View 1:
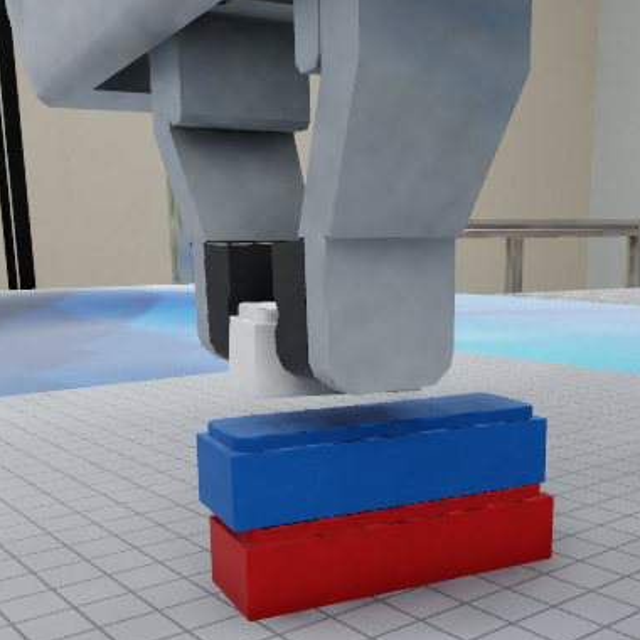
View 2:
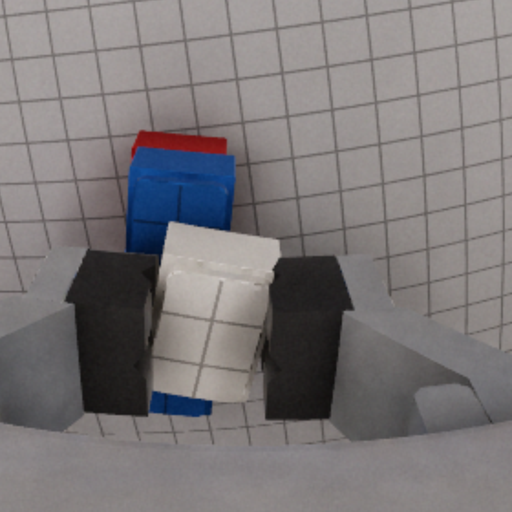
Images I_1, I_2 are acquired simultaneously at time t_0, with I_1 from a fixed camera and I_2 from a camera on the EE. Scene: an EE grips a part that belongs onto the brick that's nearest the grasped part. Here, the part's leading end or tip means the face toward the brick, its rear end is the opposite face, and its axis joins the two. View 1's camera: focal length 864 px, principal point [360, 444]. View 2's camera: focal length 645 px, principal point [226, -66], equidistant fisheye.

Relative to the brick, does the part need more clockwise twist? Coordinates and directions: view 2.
No.
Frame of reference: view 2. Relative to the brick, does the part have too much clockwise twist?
Yes.
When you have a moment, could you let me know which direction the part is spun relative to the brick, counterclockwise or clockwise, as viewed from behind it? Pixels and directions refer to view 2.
Clockwise
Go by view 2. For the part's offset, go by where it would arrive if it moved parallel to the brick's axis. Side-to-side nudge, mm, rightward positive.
-5 mm
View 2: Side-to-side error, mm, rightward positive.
5 mm
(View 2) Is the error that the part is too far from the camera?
No
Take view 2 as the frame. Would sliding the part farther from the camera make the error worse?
No
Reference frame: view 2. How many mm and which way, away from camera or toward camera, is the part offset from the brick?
6 mm toward the camera.
